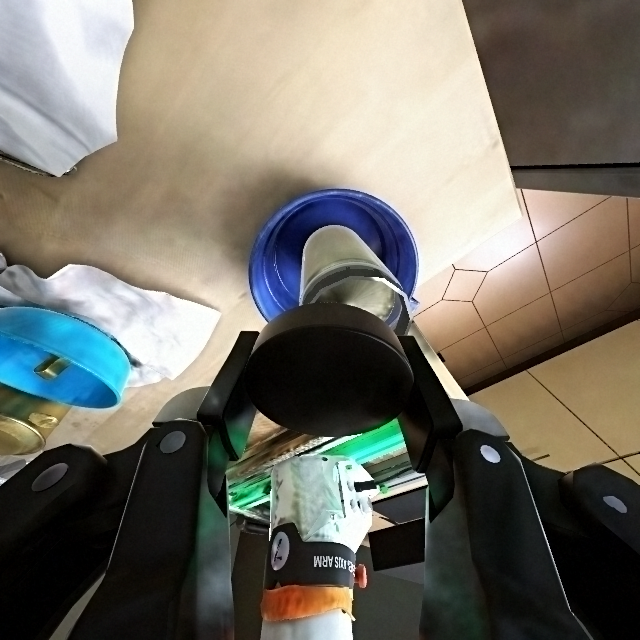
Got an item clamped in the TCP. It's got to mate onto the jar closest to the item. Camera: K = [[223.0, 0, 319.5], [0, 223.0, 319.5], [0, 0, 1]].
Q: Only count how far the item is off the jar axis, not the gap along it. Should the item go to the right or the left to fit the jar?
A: It should go to the right.
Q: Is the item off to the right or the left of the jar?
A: It's off to the left.
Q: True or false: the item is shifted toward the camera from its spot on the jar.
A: False
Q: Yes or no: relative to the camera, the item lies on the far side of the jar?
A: Yes
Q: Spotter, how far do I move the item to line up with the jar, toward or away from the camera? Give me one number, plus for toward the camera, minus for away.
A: +1.1 mm
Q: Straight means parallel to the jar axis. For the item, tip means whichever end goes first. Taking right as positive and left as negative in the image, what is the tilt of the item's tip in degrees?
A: 3°
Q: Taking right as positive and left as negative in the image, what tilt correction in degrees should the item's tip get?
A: -3°
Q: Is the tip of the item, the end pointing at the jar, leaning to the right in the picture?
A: Yes
